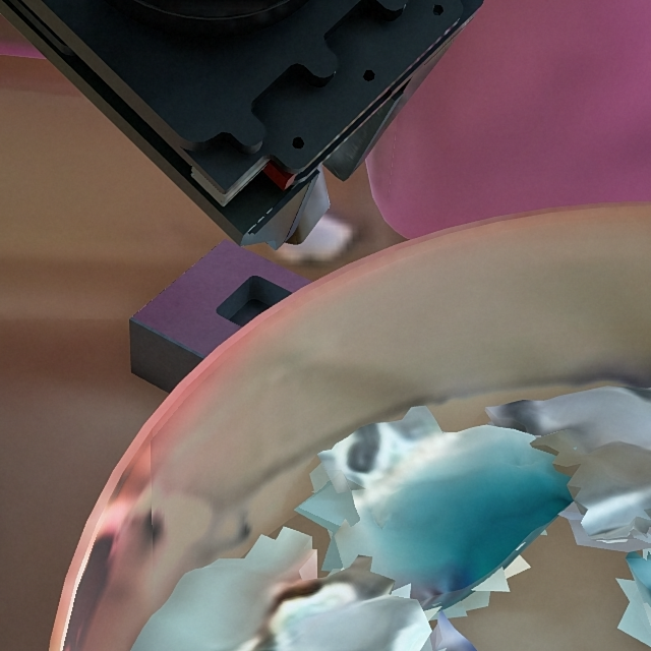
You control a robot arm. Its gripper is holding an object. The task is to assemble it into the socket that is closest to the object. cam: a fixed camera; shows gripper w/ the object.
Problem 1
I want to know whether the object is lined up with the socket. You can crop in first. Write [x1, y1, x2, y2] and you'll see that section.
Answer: [130, 150, 400, 420]
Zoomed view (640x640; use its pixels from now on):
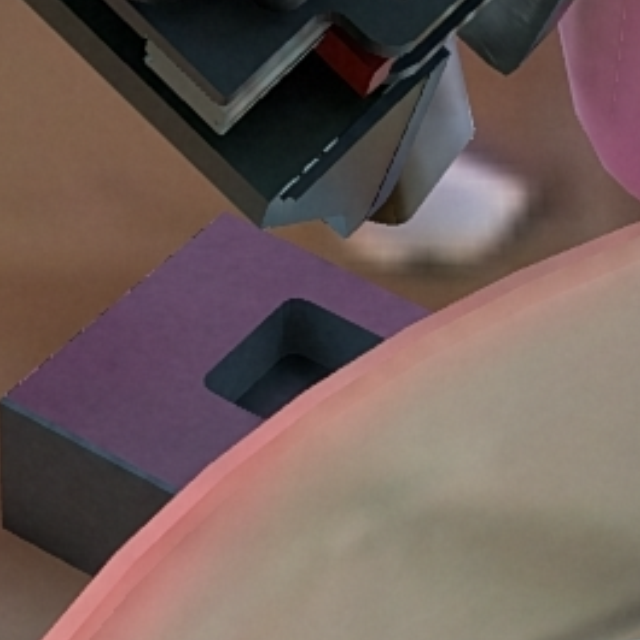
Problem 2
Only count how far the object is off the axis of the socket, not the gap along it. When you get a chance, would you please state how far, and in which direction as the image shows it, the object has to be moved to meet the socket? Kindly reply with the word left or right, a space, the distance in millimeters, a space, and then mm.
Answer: left 2.9 mm
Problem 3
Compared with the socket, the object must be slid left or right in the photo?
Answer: Left
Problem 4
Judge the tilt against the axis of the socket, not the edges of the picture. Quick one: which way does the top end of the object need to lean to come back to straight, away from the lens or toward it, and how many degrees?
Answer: Toward the lens, 4°
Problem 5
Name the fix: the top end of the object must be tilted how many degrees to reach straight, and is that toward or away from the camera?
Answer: 4 degrees toward the camera
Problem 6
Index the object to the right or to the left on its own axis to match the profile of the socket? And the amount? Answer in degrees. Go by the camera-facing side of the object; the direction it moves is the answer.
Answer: Left, 3°
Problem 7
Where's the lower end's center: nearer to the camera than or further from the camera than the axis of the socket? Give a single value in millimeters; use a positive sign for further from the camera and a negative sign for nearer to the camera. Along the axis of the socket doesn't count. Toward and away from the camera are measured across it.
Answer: -0.5
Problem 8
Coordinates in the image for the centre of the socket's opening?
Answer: (323, 378)
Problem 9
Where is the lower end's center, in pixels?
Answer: (361, 160)
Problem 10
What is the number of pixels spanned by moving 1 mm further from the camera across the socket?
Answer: 5.7
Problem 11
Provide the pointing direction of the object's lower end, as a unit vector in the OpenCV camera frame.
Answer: [0.16, 0.77, 0.62]
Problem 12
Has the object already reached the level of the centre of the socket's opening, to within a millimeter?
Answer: No
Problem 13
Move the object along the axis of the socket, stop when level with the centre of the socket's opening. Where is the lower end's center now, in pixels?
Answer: (348, 382)
